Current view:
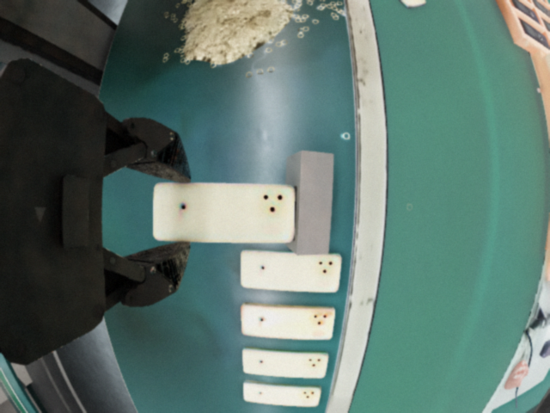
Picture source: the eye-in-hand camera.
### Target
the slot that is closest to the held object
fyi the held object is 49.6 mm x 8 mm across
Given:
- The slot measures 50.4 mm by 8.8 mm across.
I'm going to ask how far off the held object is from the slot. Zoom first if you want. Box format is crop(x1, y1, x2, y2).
crop(110, 70, 380, 340)
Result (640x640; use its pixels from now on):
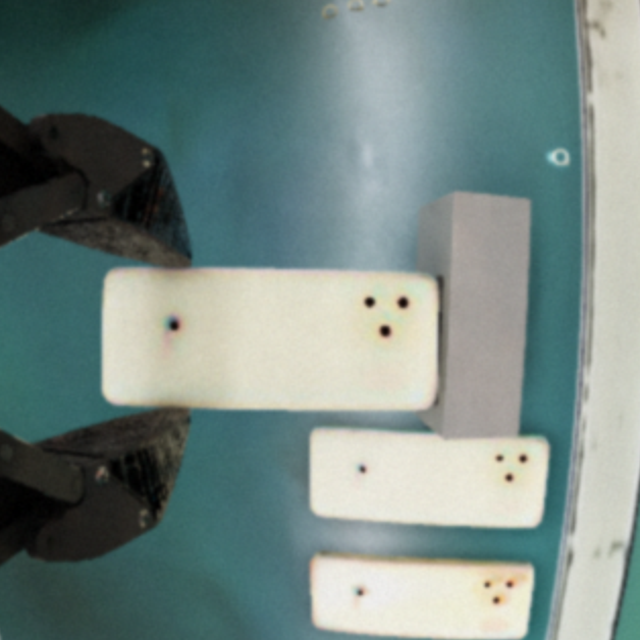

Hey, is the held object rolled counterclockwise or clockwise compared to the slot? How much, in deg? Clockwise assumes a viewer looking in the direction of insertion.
5° counterclockwise

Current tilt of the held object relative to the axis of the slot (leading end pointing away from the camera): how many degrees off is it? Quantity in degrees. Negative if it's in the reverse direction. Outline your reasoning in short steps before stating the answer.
If it were straight, the held object would be seen about 72° from end-on
It's seen about 76° from end-on
Its tail end leans 76 - 72 = 4° farther from the camera, so its leading end points closer to the camera
=> -4

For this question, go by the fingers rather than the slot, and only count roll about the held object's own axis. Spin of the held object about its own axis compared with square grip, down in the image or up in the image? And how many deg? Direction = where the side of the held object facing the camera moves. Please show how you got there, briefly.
Across its leading end, its midline runs from (435, 403) to (437, 279)
Square in the fingers, that would run from (435, 403) to (437, 279)
So it's rolled about 0°
=> 0°
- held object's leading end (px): (436, 341)
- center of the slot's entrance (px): (437, 342)
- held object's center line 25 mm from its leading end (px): (368, 340)
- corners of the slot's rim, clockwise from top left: (436, 275), (443, 275), (437, 409), (430, 404)
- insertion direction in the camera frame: [0.97, 0.02, 0.22]
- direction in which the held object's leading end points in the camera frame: [0.99, 0.02, 0.16]
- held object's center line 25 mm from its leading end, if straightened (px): (369, 340)
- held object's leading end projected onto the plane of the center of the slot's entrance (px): (443, 341)
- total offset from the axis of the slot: 7.4 mm
